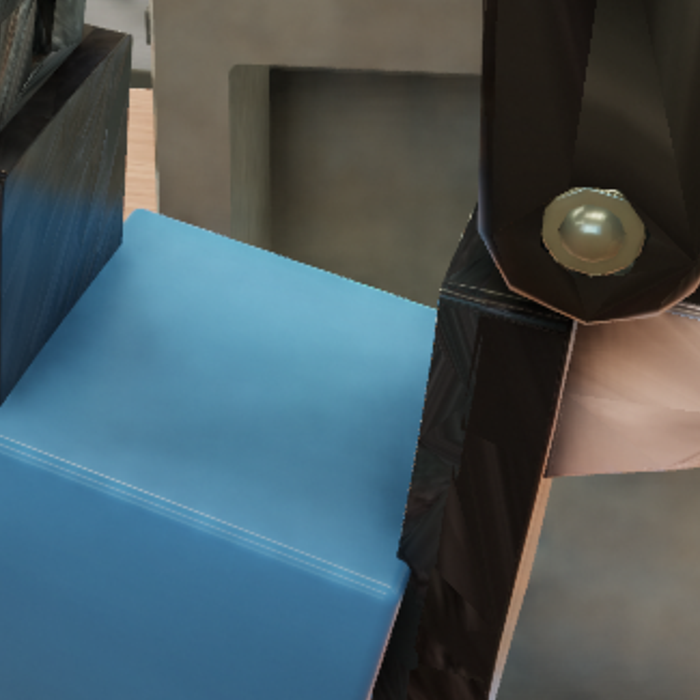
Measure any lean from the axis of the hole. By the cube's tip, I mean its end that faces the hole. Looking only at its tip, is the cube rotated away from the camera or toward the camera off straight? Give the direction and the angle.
Toward the camera, 10°
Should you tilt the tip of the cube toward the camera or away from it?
away
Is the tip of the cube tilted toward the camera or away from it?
toward
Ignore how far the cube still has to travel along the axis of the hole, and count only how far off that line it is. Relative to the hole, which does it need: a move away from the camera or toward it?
toward
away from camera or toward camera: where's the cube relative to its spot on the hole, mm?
away from camera, 1.7 mm
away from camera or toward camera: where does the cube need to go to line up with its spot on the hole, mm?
toward camera, 1.7 mm
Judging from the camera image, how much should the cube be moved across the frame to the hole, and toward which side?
4.4 mm toward the right
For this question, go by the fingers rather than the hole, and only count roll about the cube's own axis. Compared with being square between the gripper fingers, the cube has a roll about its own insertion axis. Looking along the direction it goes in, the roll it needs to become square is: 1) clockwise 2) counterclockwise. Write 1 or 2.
2
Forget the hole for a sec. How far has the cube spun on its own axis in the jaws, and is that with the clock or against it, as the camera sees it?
6 degrees with the clock
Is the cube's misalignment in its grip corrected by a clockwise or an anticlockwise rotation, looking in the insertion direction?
Anticlockwise
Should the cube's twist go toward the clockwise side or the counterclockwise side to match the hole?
counterclockwise
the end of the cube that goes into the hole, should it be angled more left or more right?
left
